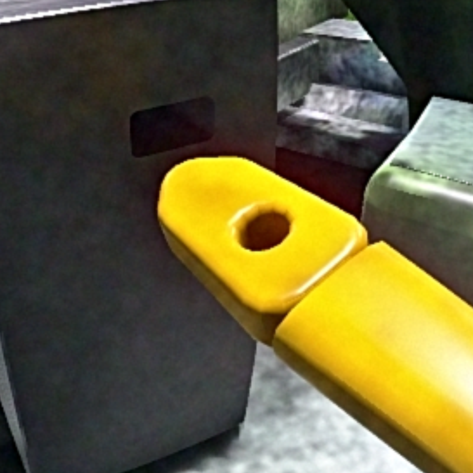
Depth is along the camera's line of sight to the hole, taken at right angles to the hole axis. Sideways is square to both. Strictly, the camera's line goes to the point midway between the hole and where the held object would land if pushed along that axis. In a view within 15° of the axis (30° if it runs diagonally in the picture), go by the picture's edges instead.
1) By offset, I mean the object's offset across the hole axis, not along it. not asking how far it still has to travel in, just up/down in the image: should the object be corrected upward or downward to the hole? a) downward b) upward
b
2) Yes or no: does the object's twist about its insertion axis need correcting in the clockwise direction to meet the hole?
Yes
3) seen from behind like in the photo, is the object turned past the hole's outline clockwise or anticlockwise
anticlockwise
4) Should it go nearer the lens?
No
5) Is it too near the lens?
Yes
